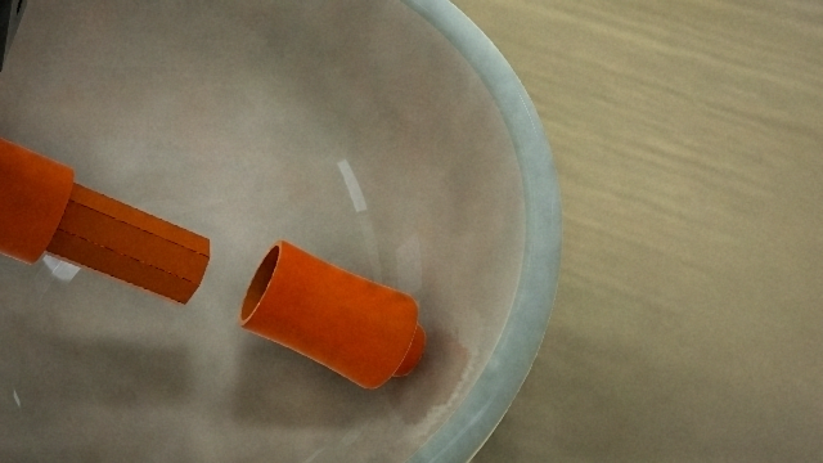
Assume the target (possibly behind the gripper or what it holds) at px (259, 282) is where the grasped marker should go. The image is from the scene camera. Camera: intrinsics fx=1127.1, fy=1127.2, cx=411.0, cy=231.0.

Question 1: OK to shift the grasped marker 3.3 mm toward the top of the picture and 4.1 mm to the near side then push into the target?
Not yet. Tilt the grasped marker's back end 3 degrees toward the top of the picture and 11 degrees to the far side, pivoting on its leading end. Then make that move, and push it straight in.
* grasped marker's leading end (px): (192, 271)
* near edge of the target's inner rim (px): (267, 286)
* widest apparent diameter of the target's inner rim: 82 px
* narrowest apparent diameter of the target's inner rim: 16 px
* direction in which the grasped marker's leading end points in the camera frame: [0.80, 0.37, 0.46]
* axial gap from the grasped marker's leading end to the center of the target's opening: 11.2 mm
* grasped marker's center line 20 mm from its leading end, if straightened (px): (89, 224)
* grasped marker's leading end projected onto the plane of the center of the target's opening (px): (248, 297)
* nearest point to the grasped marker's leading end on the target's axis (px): (203, 256)
